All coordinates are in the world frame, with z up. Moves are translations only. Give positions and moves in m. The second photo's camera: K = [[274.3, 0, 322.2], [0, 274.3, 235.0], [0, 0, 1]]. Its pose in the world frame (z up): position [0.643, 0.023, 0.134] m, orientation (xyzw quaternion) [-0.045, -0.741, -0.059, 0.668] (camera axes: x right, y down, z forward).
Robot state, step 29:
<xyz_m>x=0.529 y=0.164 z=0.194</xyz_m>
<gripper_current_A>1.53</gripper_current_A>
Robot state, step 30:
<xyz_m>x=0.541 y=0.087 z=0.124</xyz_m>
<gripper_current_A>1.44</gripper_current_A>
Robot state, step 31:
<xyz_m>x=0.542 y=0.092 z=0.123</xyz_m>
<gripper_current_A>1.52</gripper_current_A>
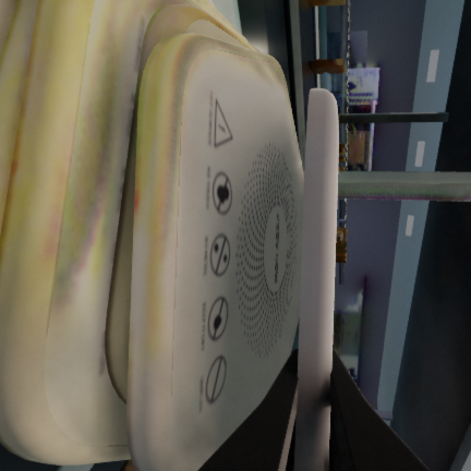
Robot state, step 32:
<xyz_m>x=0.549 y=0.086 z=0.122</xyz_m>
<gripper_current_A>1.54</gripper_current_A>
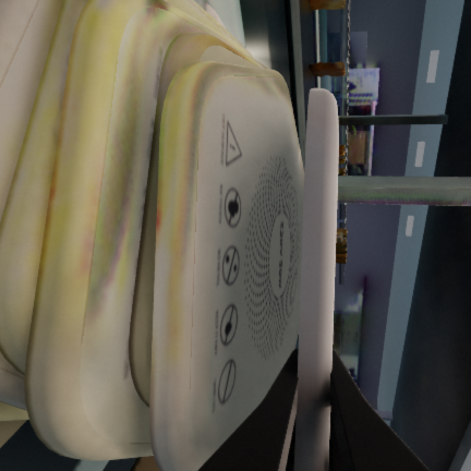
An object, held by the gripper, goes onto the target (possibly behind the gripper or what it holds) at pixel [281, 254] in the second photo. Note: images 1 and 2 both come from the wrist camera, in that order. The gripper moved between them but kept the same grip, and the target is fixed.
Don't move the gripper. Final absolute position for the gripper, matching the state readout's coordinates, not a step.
x=0.549 y=0.086 z=0.122
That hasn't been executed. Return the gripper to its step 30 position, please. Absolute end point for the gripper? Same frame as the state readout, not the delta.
x=0.541 y=0.087 z=0.124
